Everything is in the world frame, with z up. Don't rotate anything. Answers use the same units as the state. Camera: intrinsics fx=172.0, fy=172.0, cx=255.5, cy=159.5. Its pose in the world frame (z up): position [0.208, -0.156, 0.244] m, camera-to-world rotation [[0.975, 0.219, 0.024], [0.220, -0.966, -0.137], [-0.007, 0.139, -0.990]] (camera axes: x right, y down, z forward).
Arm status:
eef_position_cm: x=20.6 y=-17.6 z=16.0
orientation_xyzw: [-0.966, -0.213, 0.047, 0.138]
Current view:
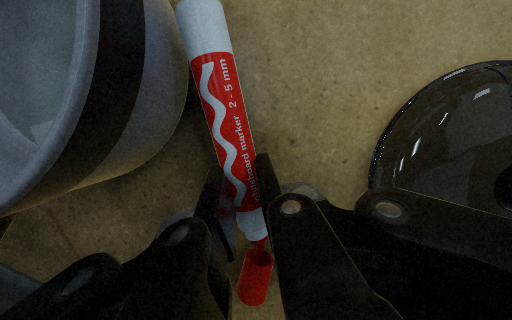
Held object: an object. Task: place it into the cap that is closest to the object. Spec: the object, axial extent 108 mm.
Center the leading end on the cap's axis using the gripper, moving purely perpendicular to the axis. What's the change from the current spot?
x=0.2 y=0.0 z=-0.7
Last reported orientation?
[-0.966, -0.213, 0.047, 0.138]
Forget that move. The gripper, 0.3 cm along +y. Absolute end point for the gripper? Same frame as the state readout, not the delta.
x=20.6 y=-17.3 z=16.0
